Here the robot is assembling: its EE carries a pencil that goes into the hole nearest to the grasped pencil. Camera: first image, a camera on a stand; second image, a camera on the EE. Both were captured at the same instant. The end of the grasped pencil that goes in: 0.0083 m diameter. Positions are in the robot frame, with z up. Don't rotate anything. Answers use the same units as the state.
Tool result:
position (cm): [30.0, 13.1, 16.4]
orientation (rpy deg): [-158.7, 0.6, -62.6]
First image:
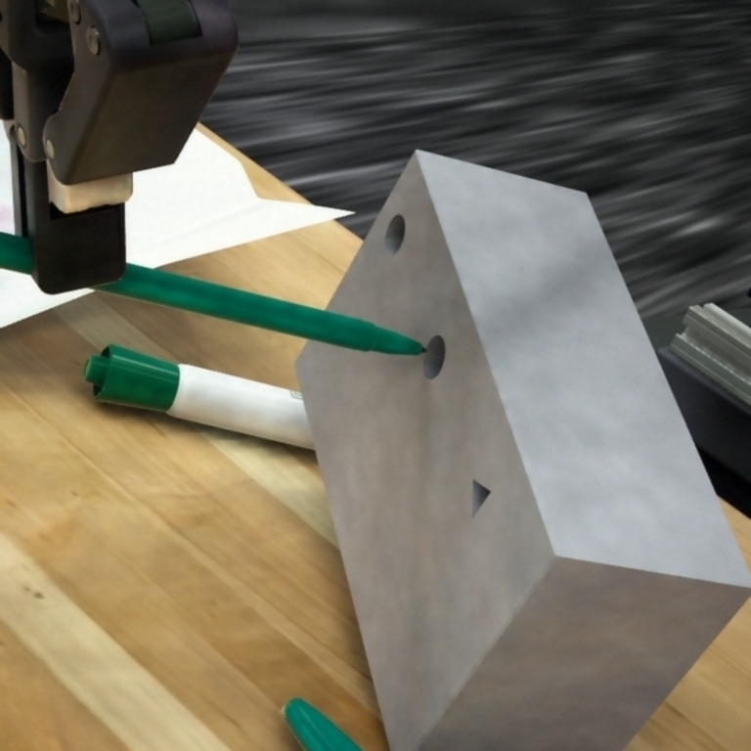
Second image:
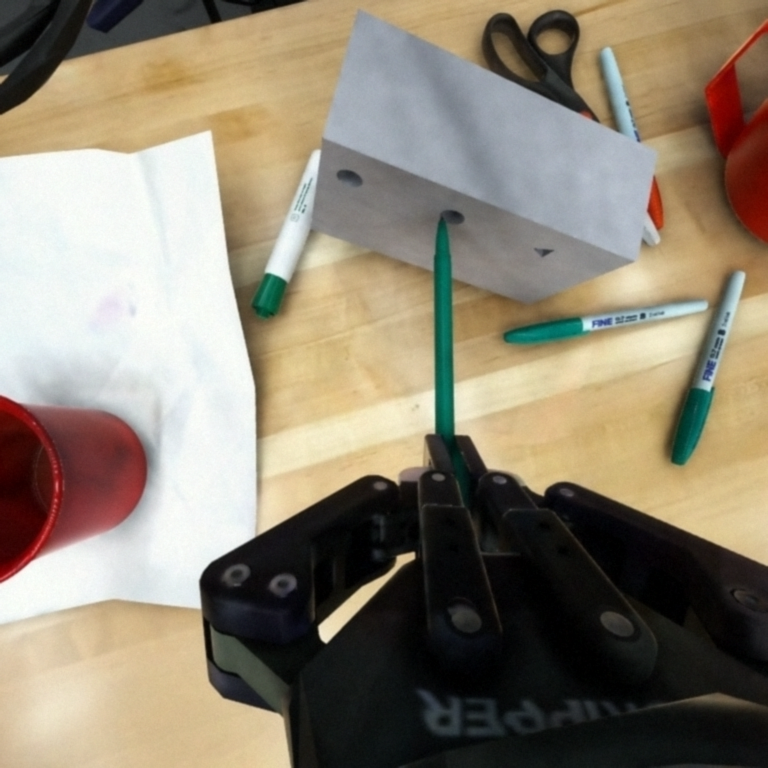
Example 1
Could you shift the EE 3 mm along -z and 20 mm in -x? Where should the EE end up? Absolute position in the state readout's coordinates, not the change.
[28.0, 13.1, 16.1]
